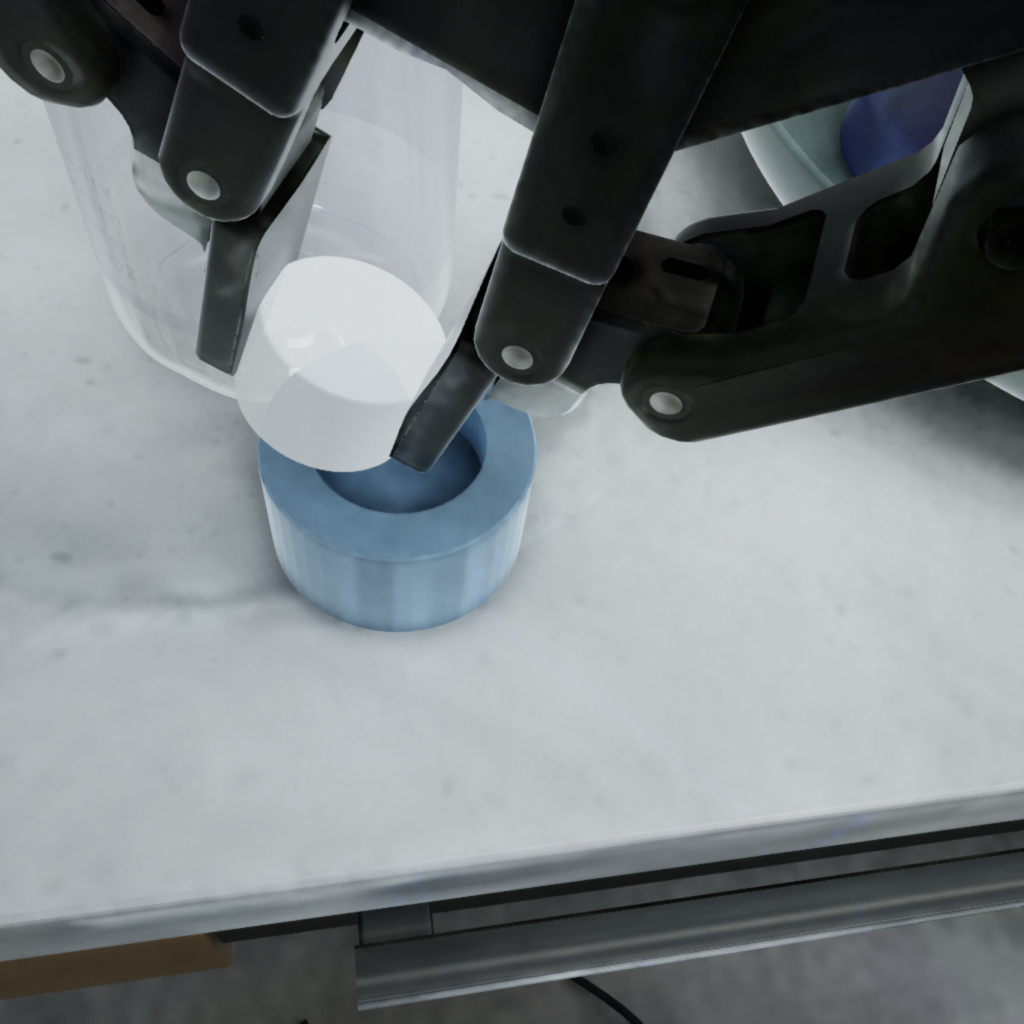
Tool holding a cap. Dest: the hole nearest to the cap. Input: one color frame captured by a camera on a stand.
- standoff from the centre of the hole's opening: 9 mm
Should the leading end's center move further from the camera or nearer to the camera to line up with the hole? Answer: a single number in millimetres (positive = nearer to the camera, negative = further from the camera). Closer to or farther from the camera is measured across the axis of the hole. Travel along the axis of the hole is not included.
2
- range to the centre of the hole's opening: 17.3 cm
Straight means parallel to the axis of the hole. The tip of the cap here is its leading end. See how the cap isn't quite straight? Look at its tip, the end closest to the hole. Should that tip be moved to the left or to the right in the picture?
Right
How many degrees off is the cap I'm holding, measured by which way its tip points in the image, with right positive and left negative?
-19°
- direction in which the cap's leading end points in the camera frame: [-0.41, 0.53, 0.75]
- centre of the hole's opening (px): (398, 439)
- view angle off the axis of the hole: 37°
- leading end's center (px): (326, 397)
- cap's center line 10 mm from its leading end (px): (343, 358)
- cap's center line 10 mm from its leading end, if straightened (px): (322, 356)
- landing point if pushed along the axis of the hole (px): (329, 432)
